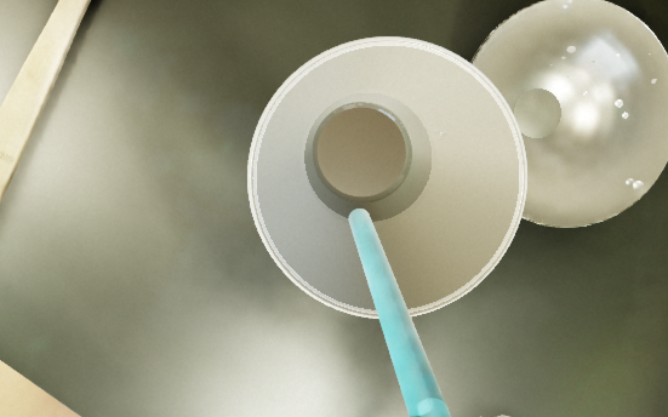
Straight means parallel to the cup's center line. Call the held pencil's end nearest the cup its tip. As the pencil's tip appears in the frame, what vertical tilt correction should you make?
Tip tilted down

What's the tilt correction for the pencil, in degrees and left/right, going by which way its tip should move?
3° right

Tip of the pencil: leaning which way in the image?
Left

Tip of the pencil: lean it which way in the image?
Right

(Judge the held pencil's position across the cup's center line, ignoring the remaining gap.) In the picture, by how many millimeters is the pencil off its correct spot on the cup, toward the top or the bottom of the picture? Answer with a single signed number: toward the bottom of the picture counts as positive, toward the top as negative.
+12 mm

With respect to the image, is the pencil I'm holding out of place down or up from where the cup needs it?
down

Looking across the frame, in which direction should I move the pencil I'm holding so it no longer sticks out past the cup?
To the right.
